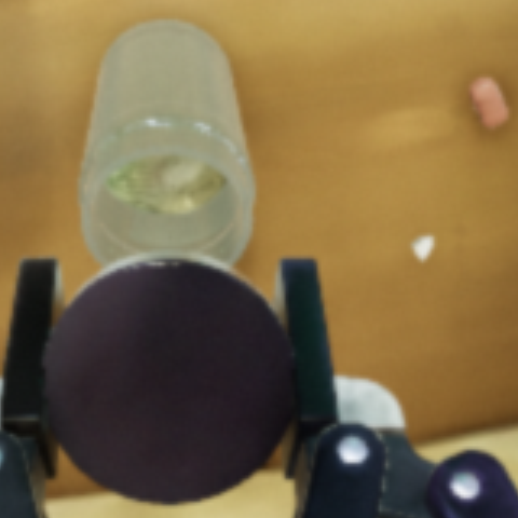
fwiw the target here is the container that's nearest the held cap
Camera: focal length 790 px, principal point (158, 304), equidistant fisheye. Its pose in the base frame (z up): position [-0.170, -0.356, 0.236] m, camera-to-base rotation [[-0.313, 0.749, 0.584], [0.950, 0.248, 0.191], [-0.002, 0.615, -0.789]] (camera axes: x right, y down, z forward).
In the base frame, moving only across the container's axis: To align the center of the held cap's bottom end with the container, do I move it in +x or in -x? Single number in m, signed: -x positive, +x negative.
0.0046
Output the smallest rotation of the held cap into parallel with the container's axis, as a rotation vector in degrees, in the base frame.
[-9, 26, 0]
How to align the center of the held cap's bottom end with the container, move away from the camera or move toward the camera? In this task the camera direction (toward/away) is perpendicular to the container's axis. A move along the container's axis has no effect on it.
toward
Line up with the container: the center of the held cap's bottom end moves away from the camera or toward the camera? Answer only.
toward
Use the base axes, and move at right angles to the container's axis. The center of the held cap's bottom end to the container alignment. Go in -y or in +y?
-y
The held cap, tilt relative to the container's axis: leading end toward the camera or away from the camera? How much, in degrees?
27.2 degrees away
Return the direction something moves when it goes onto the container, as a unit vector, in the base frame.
[0.00, 0.00, -1.00]
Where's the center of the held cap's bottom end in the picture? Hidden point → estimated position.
(169, 369)
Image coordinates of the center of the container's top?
(166, 223)
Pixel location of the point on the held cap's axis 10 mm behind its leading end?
(169, 385)
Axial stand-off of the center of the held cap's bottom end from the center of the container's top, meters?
0.0426 m
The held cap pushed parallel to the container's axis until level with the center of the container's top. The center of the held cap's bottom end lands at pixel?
(167, 241)
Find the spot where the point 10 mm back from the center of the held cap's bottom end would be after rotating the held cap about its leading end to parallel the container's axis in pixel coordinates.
(169, 408)
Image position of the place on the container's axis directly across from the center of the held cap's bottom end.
(168, 349)
